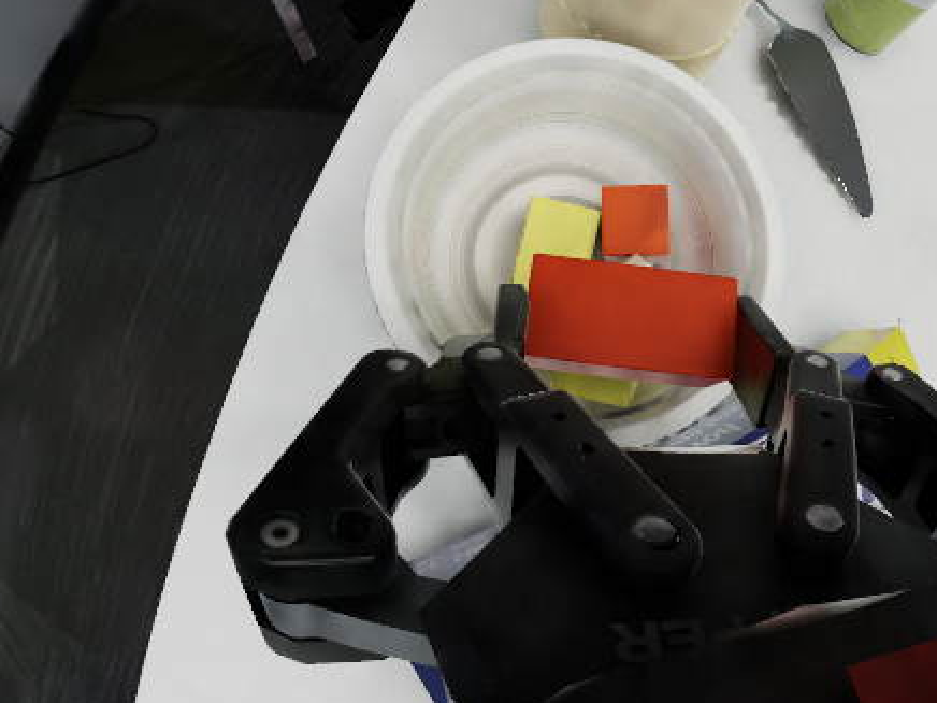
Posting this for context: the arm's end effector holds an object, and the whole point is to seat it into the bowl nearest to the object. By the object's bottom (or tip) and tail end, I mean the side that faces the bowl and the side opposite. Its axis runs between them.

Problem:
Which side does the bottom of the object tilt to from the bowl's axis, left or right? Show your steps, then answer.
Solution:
Bottom at (620, 333)
20 mm back along its center line: (630, 319)
If it were straight, that would be at (637, 325)
The difference has a component of 6.4 px left
At about 3.43 px/mm, that's 6.4 / 3.43 = 1.9 mm
Its tail end leans asin(1.9 / 20) = 5° that way, so its bottom points right
Answer: Right

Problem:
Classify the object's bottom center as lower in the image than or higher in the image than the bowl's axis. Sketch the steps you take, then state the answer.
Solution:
Bottom at (620, 333), bowl at (587, 224)
Gap along the axis ≈ 14.6 mm
Pushed straight in, it lands at (610, 337)
Its miss has a component of 113.0 px down in the image
Scale that way ≈ 2.88 px/mm
Offset = 113.0 / 2.88 = 39.2 mm
Answer: Lower

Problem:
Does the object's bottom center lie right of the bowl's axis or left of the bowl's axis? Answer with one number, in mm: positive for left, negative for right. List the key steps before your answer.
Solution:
Bottom at (620, 333), bowl at (587, 224)
Gap along the axis ≈ 14.6 mm
Pushed straight in, it lands at (610, 337)
Its miss has a component of 20.1 px right
Scale that way ≈ 2.86 px/mm
Offset = 20.1 / 2.86 = 7.0 mm
Answer: -7.0

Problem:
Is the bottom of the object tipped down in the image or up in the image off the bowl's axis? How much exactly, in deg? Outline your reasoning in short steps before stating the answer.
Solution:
Bottom at (620, 333)
20 mm back along its center line: (630, 319)
If it were straight, that would be at (637, 325)
The difference has a component of 6.7 px up in the image
At about 3.54 px/mm, that's 6.7 / 3.54 = 1.9 mm
Its tail end leans asin(1.9 / 20) = 5° that way, so its bottom points down in the image
Answer: 5° down
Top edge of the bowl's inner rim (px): (579, 53)
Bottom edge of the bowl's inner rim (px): (591, 429)
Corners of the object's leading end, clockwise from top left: (534, 277), (713, 300), (707, 388), (521, 366)
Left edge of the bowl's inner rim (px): (386, 221)
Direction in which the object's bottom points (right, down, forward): [0.04, 0.33, 0.94]
